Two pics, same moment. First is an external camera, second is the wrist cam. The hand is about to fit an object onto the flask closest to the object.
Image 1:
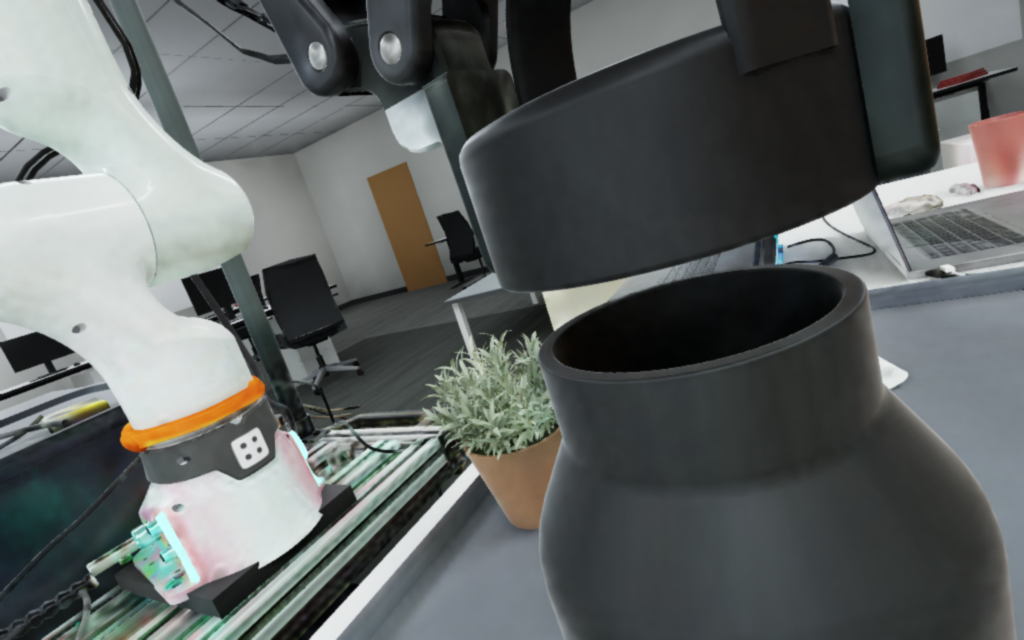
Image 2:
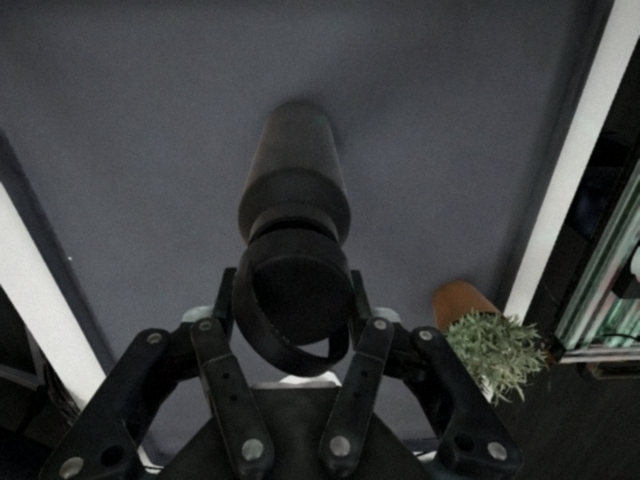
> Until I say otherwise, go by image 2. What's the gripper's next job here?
Move the object 3.5 mm towards the camera. Then guide it straight on.
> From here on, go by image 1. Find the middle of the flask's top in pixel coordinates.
(683, 312)
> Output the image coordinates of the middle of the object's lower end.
(668, 233)
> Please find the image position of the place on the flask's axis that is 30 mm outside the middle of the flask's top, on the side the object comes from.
(639, 134)
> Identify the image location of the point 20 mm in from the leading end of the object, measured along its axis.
(637, 114)
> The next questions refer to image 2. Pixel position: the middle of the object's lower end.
(294, 275)
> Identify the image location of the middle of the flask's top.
(293, 256)
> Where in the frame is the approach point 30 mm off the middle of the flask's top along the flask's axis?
(293, 291)
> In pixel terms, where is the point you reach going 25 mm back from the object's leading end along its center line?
(294, 308)
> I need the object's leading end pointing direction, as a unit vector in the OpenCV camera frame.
[-0.06, -0.54, 0.84]
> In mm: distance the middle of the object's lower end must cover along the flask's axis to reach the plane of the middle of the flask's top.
13.3 mm
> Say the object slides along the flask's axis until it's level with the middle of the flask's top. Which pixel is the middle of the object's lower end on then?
(294, 261)
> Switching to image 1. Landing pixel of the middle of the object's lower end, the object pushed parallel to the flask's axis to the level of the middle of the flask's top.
(686, 306)
